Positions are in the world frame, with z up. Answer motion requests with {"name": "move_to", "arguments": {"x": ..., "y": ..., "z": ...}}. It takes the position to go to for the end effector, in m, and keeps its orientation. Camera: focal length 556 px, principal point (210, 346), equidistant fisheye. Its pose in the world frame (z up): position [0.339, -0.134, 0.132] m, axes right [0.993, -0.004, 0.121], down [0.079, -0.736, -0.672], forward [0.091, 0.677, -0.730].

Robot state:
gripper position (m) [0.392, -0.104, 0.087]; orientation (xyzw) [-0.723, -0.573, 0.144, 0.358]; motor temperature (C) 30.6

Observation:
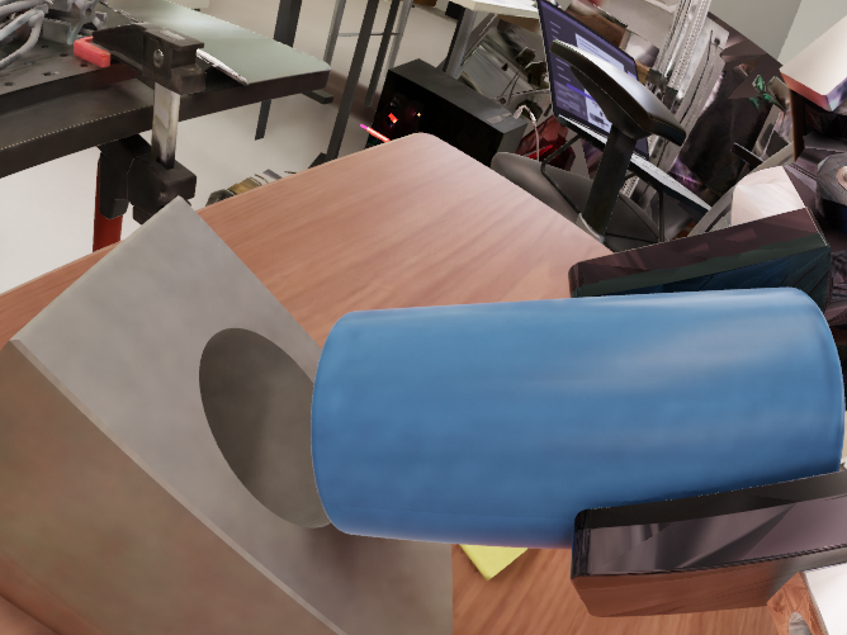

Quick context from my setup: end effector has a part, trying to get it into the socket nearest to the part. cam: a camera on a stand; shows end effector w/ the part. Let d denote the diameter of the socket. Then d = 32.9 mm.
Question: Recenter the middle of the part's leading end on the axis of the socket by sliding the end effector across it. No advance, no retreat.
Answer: {"name": "move_to", "arguments": {"x": 0.390, "y": -0.099, "z": 0.088}}
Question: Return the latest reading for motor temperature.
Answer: 30.6 C
